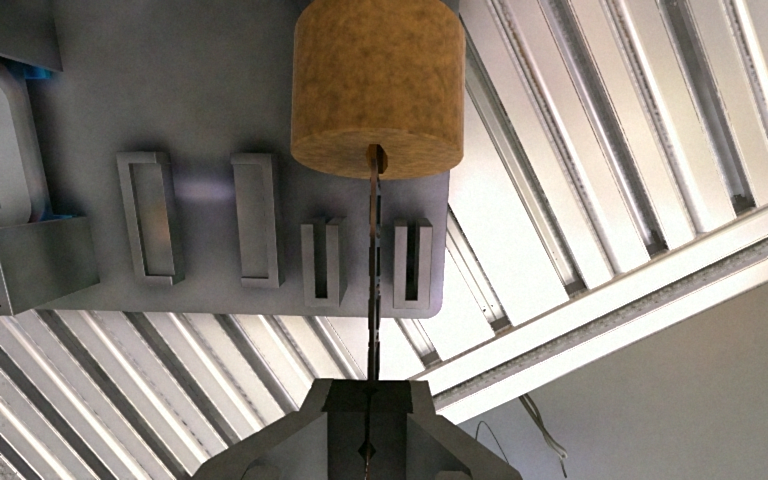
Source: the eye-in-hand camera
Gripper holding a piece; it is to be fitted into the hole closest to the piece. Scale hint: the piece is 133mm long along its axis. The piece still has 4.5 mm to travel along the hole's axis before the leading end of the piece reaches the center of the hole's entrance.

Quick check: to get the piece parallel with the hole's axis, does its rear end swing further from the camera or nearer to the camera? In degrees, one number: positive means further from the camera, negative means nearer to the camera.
+1
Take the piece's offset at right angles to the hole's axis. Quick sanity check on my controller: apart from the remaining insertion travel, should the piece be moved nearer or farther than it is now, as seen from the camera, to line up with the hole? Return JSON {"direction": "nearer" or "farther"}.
{"direction": "farther"}
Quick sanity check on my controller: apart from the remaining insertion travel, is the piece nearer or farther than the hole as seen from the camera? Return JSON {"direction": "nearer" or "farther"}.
{"direction": "nearer"}
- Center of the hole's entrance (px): [377, 161]
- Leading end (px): [376, 173]
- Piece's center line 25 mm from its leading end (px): [375, 254]
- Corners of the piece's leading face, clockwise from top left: [371, 158], [376, 158], [380, 184], [376, 184]
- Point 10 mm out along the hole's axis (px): [376, 192]
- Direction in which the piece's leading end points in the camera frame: [0.01, -1.00, 0.05]
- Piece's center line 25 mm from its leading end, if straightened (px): [374, 254]
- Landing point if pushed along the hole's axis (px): [376, 159]
